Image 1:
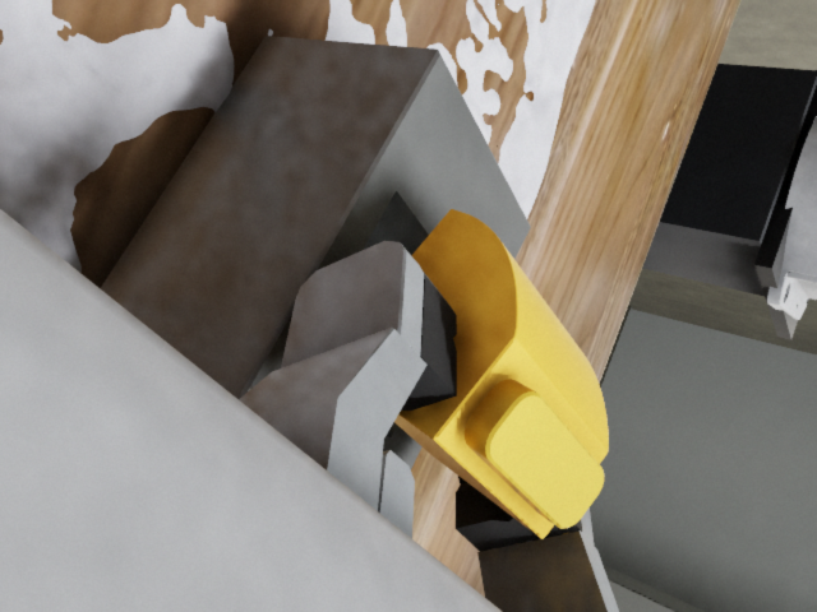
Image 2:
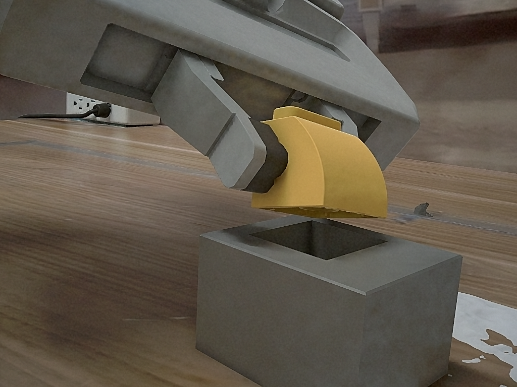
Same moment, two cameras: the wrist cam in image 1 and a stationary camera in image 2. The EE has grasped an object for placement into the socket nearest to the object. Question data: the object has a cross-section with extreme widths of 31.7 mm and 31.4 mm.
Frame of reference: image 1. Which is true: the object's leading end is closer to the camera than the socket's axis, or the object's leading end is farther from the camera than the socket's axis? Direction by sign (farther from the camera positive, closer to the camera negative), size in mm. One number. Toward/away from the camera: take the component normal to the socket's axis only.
1.7
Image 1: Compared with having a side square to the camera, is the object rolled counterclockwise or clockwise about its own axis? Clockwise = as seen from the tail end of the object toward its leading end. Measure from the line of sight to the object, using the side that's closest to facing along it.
Clockwise
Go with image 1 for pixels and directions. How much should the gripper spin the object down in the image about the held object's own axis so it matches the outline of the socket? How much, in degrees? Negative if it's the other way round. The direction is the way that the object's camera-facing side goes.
4
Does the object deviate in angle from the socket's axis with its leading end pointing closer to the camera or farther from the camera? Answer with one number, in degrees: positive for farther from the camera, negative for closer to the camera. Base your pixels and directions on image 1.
17
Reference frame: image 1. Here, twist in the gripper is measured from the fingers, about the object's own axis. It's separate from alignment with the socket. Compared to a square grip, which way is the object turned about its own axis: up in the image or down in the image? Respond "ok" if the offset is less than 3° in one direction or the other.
ok
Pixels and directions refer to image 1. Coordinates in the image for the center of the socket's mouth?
[393, 322]
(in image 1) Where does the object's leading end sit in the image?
[440, 337]
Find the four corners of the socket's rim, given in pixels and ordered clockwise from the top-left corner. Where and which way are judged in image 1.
[396, 190], [467, 287], [390, 438], [296, 368]
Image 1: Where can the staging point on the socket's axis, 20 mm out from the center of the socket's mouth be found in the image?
[492, 355]
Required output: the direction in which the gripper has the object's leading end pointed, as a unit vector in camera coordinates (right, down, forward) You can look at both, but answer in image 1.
[-0.56, -0.29, 0.77]
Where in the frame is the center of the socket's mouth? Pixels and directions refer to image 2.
[318, 237]
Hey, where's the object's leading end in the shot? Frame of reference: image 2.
[318, 213]
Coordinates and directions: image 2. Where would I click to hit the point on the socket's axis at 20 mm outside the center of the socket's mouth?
[323, 179]
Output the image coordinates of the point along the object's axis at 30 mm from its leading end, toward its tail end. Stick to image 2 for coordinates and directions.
[325, 123]
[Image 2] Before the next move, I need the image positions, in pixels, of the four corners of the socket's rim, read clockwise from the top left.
[248, 234], [311, 220], [388, 241], [326, 260]
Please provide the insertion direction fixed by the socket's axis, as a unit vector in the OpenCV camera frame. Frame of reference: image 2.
[-0.06, 0.98, 0.21]
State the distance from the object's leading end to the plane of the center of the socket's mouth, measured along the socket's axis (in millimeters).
8.9 mm
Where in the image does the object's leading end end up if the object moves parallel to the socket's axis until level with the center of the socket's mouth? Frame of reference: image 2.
[316, 239]
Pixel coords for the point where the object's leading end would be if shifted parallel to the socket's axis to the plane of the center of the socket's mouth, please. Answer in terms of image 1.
[398, 324]
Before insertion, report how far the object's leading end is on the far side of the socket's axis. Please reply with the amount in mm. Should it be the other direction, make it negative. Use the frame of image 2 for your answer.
-1.6
